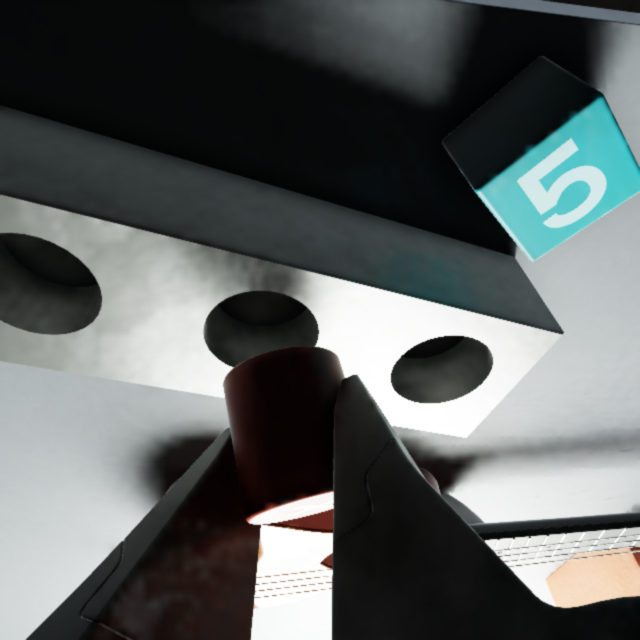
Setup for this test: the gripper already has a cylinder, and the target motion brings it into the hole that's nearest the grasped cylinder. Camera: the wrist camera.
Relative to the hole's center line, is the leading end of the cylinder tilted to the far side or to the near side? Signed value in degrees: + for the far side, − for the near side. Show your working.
If it were straight, the cylinder would be seen about 48° from end-on
It's seen about 67° from end-on
Its tail end leans 67 - 48 = 19° to the far side, so its leading end points to the near side
=> -19

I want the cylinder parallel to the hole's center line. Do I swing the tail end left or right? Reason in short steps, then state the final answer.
Leading end at (281,371)
30 mm back along its center line: (309,497)
If it were straight, that would be at (282,484)
The difference has a component of 29.5 px right
At about 4.82 px/mm, that's 29.5 / 4.82 = 6.1 mm
Its tail end leans asin(6.1 / 30) = 12° that way, so its leading end points left
=> left

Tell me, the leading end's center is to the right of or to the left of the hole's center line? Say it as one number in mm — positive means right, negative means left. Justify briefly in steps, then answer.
Leading end at (281,371), hole at (261,335)
Gap along the axis ≈ 11.2 mm
Pushed straight in, it lands at (281,340)
Its miss has a component of 20.0 px right
Scale that way ≈ 3.84 px/mm
Offset = 20.0 / 3.84 = 5.2 mm
=> 5.2

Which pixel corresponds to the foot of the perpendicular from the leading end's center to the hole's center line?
(260,367)
